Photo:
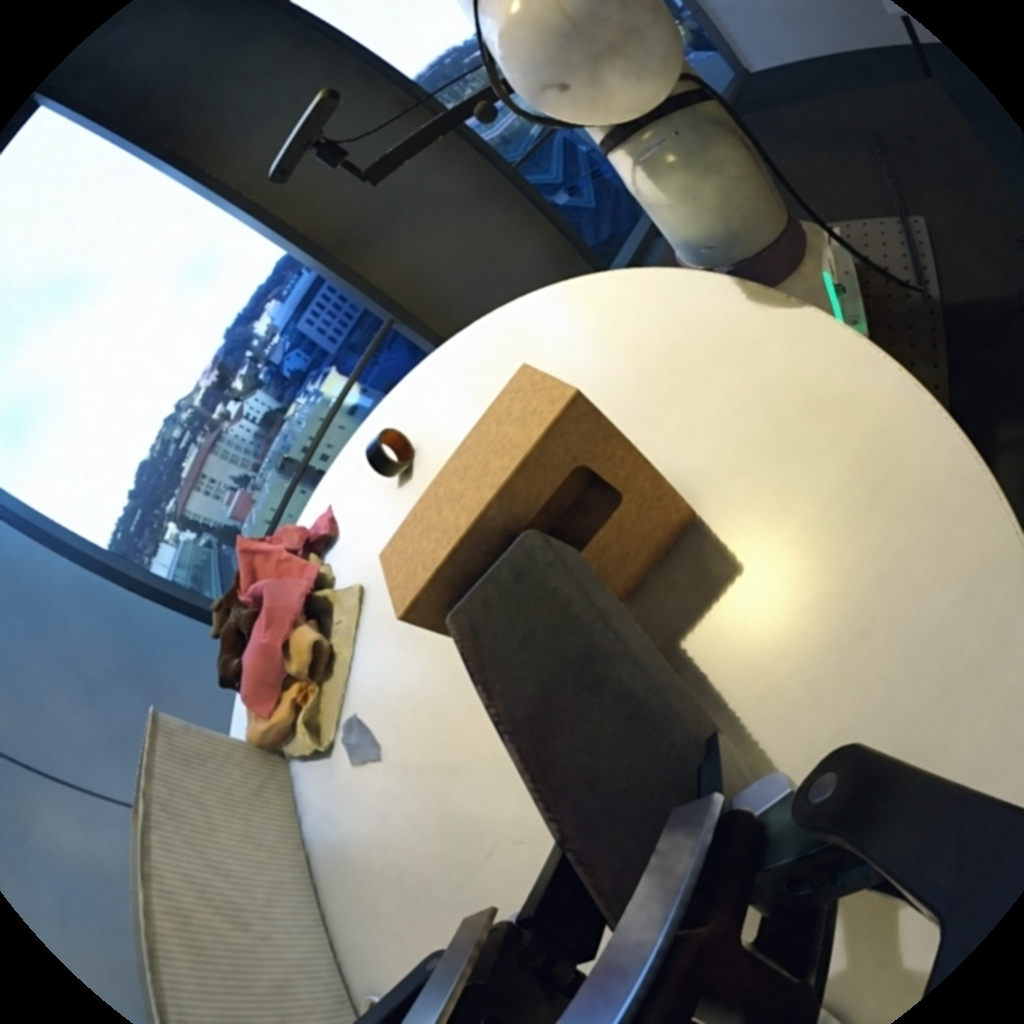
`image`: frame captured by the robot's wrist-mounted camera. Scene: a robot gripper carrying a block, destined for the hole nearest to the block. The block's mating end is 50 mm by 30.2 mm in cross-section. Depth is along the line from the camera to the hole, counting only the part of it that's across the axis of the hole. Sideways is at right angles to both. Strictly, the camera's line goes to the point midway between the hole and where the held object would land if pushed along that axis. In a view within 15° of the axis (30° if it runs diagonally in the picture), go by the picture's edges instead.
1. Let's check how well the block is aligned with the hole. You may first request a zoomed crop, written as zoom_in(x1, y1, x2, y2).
zoom_in(320, 290, 840, 810)
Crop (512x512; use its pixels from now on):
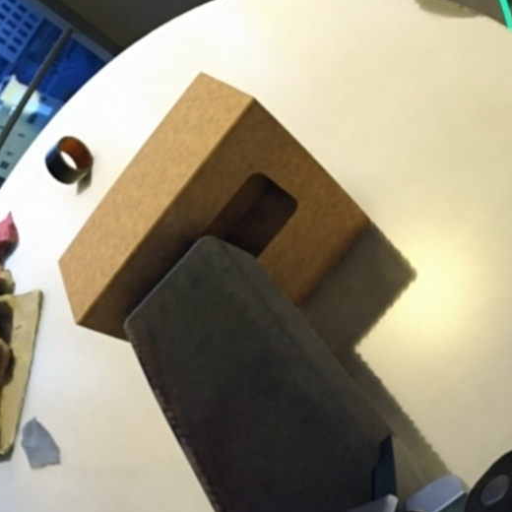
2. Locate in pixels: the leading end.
[184, 287]
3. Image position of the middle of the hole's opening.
[238, 238]
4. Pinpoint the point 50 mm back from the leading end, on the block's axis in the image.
[252, 397]
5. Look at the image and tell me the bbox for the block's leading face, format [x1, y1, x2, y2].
[120, 229, 247, 333]
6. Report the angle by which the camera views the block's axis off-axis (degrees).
53°
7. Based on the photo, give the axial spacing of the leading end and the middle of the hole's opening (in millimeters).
4.4 mm
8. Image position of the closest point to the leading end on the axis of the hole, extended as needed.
[243, 244]
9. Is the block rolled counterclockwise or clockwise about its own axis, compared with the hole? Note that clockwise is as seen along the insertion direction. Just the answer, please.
Counterclockwise
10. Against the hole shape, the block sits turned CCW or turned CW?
CCW
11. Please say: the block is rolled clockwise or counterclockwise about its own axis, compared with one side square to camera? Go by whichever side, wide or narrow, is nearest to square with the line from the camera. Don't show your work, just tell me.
Counterclockwise
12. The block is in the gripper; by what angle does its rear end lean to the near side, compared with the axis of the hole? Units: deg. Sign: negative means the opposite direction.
-7
